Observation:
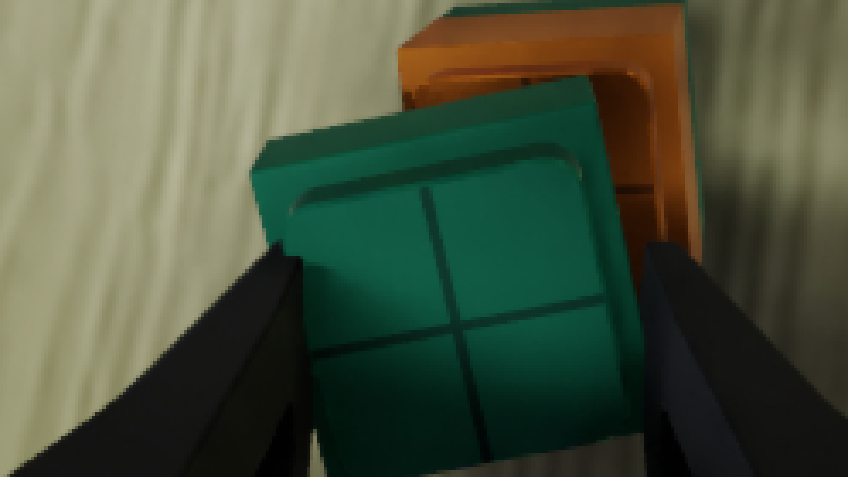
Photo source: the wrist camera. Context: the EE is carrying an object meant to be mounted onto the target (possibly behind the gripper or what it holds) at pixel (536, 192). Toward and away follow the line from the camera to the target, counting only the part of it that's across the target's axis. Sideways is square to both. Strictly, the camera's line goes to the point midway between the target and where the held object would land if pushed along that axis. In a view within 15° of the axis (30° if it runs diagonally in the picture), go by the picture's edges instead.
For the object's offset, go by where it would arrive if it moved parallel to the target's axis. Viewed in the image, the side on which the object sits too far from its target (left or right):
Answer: Left
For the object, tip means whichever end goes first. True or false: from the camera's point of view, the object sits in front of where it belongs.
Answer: False
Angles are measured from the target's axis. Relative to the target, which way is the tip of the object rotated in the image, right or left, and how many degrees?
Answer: Left, 11 degrees
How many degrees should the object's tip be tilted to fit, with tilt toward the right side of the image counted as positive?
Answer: 11°
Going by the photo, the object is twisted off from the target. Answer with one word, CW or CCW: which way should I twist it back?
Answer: CW
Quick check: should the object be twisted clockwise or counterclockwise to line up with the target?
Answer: clockwise
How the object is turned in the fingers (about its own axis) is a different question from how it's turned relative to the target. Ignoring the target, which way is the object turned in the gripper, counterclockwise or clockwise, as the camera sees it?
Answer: It's turned counterclockwise in the gripper.
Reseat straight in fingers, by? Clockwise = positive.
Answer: +12°
